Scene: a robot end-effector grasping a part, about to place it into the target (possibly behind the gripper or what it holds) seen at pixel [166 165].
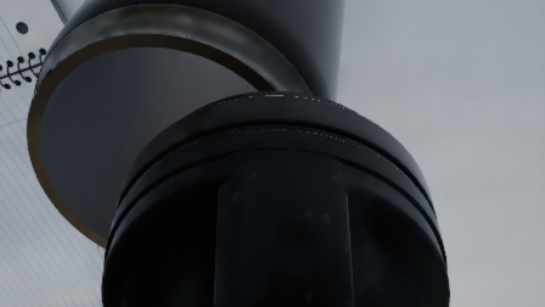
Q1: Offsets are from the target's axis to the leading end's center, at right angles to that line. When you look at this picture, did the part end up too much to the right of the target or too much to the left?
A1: right
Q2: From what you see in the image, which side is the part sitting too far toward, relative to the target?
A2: The right
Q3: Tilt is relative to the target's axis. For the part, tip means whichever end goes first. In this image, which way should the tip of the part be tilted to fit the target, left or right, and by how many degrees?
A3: Right, 7 degrees
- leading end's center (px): [273, 205]
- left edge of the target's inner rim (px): [39, 127]
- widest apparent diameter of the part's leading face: 271 px
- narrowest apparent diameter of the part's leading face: 207 px
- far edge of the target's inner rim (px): [144, 257]
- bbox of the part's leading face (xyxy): [139, 91, 409, 298]
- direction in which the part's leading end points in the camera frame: [0.05, -0.57, 0.82]
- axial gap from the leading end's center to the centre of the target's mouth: 6 mm
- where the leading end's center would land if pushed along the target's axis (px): [276, 190]
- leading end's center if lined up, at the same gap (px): [160, 179]
